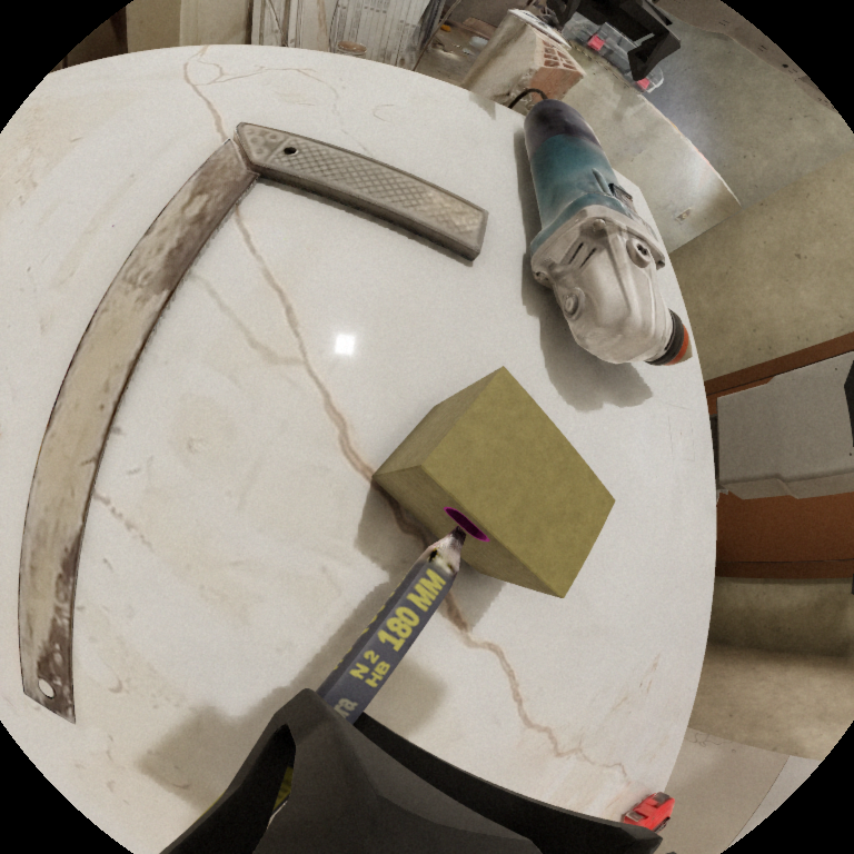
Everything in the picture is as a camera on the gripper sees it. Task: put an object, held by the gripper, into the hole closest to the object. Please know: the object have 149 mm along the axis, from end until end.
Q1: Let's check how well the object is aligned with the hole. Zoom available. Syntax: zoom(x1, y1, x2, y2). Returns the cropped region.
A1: zoom(370, 500, 540, 670)
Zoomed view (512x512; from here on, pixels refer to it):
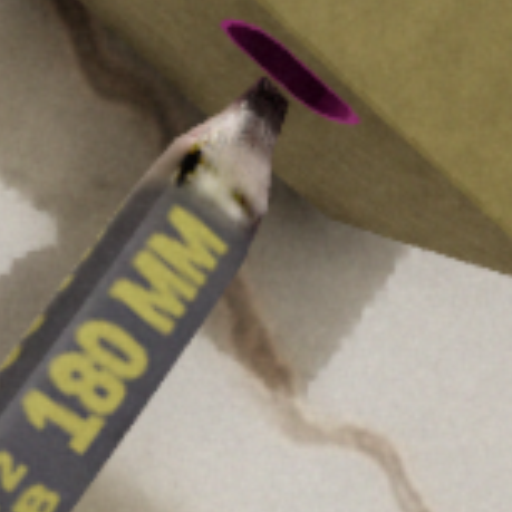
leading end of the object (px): x=274, y=90
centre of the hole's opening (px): x=289, y=73
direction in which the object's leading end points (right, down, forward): [0.53, -0.57, 0.63]
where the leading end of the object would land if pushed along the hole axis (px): x=282, y=79
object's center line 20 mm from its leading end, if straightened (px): x=162, y=236
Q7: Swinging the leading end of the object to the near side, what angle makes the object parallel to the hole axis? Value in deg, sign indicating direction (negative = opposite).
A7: 15.7
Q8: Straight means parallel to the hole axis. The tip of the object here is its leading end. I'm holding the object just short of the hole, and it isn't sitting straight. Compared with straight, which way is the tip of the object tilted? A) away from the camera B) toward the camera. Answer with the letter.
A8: A
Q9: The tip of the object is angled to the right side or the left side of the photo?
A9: It is angled to the left side.
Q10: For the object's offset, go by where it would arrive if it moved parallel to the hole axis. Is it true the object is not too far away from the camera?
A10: No
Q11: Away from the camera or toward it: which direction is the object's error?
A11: Away from the camera.
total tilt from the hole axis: 16.0°
